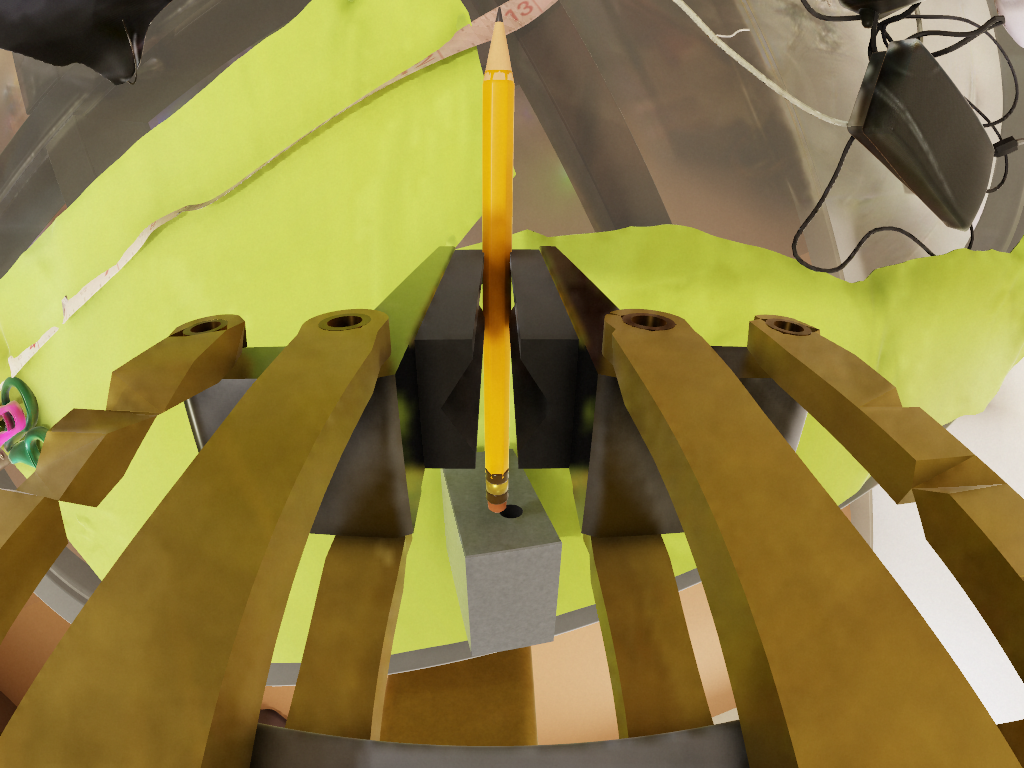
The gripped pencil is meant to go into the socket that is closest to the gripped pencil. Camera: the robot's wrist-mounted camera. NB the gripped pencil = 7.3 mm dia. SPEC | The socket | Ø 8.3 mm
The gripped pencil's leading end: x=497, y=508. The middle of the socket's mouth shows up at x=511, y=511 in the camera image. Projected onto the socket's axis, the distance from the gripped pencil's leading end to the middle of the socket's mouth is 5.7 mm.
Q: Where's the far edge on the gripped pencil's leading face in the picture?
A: x=497, y=502

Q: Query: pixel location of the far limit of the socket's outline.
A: x=510, y=504

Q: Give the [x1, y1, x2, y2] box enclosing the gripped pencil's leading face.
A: [488, 502, 506, 515]

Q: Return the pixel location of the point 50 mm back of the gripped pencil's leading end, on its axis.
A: x=496, y=377

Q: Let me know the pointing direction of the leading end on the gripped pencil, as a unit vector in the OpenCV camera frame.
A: [-0.01, 0.87, 0.50]

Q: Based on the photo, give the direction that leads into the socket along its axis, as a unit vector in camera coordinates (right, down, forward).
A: [-0.01, 0.93, 0.37]

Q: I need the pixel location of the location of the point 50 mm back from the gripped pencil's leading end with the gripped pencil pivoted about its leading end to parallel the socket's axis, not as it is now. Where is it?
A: x=496, y=366

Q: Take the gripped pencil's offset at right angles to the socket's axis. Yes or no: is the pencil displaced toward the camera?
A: Yes

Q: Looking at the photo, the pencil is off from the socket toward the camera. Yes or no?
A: Yes

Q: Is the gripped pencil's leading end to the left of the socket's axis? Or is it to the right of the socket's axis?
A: Left

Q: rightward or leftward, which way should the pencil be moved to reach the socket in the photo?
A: rightward

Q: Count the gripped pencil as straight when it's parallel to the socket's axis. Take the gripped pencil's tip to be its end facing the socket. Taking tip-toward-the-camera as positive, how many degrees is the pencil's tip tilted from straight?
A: -9 degrees

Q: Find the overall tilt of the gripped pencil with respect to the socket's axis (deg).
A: 9 degrees
